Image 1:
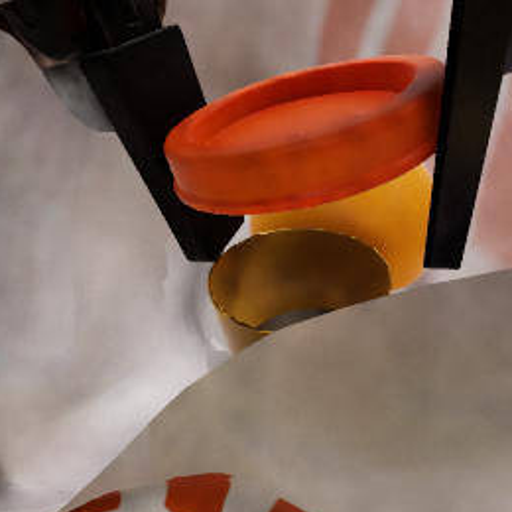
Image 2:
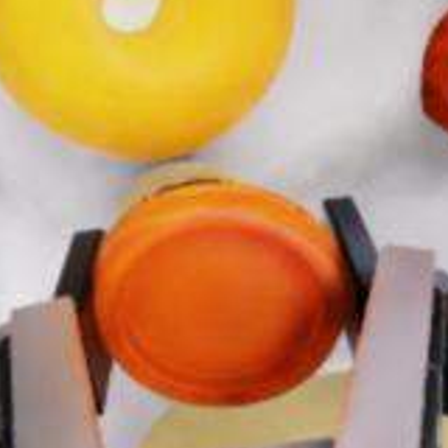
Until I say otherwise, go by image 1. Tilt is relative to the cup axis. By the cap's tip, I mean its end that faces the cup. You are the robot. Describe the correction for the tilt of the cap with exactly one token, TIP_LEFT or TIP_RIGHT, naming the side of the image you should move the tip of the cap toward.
TIP_LEFT
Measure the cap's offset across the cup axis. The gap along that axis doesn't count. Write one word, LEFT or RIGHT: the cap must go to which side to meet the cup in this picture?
LEFT
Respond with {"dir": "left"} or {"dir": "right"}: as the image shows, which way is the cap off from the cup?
{"dir": "right"}
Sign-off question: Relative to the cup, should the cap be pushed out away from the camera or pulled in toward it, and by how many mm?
In toward the camera, 4 mm
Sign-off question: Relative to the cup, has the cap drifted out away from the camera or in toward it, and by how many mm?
Out away from the camera, 4 mm
